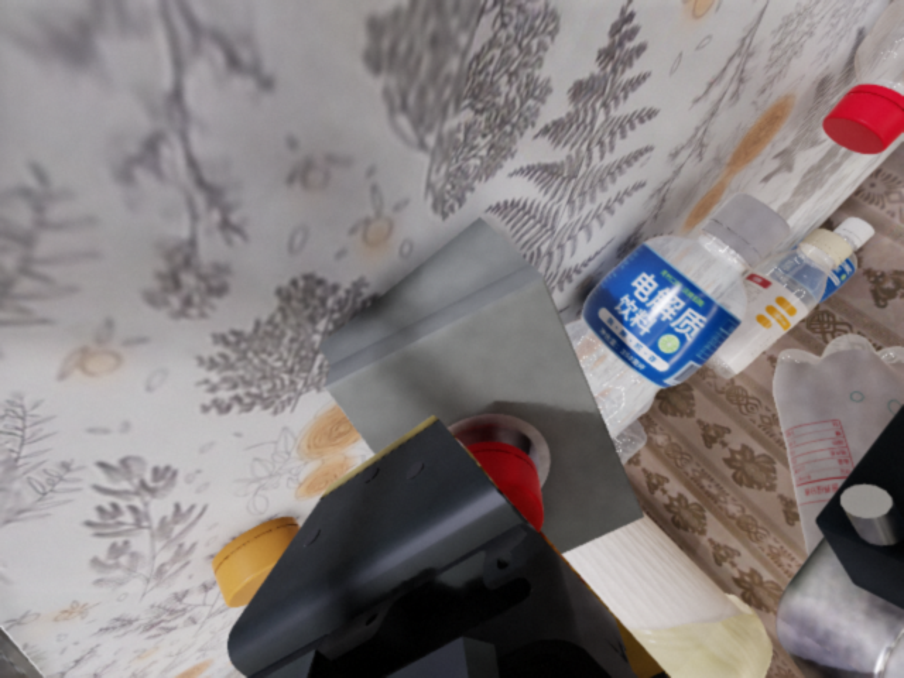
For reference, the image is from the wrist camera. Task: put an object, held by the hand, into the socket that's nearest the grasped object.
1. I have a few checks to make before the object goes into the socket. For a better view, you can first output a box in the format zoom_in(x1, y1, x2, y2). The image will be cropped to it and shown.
zoom_in(350, 360, 580, 590)
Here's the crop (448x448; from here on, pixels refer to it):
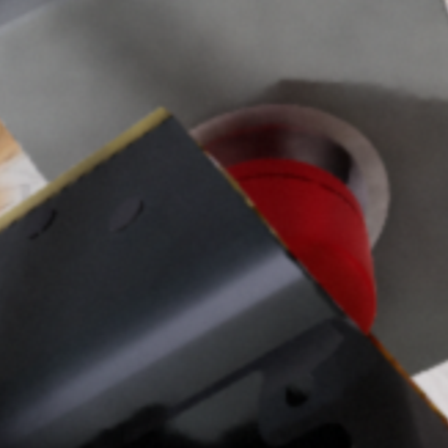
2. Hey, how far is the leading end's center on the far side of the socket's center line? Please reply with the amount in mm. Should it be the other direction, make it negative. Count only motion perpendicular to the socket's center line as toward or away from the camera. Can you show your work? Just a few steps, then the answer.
Leading end at [273, 230], socket at [264, 213]
Gap along the axis ≈ 2.8 mm
Pushed straight in, it lands at [270, 218]
Its miss has a component of 6.6 px farther from the camera
Scale that way ≈ 4.74 px/mm
Offset = 6.6 / 4.74 = 1.4 mm
Final answer: 1.4
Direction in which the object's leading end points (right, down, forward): [0.05, -0.44, 0.90]
